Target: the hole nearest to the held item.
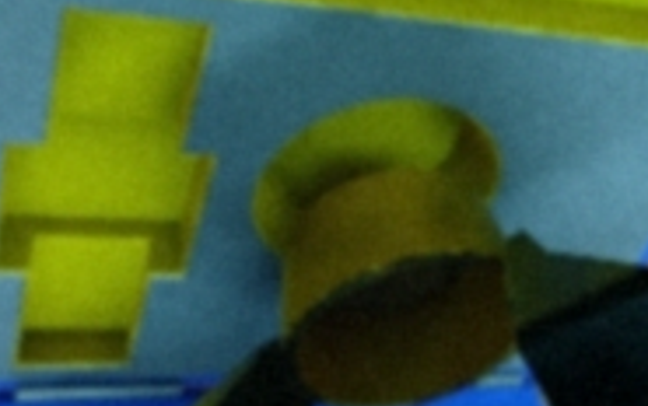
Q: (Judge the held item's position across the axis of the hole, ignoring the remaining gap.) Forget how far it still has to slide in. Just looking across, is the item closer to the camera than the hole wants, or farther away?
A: farther away

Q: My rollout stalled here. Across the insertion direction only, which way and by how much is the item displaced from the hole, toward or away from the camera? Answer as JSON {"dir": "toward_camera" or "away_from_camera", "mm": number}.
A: {"dir": "away_from_camera", "mm": 13}
